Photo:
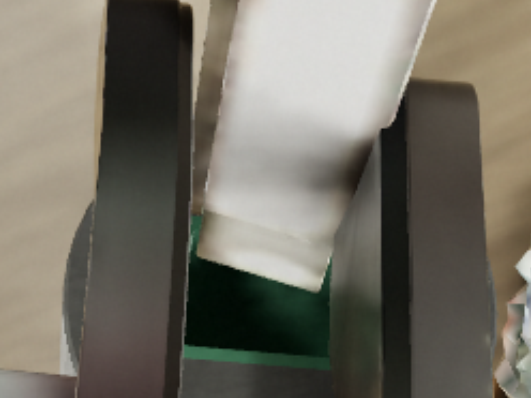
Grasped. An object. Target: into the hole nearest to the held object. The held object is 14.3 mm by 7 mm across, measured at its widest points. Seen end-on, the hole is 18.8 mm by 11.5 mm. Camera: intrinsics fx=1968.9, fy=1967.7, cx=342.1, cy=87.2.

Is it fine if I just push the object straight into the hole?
No. Roll the object 11 deg anticlockwise, as seen from its rear end. Shift the object 2.9 mm to the right. Then guide it straight in.

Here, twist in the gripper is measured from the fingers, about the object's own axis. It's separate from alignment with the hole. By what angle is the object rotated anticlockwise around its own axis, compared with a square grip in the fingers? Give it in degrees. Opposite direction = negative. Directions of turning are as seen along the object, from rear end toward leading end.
-13

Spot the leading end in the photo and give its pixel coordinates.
x=263, y=253

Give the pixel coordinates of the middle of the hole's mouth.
x=284, y=297

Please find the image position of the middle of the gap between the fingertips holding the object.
x=285, y=80

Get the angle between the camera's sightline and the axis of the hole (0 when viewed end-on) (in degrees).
22 deg

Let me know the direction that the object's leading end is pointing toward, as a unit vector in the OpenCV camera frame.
[-0.13, 0.45, 0.88]

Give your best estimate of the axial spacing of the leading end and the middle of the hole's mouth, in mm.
7.5 mm

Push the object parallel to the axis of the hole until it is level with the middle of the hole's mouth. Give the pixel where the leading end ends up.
x=255, y=284
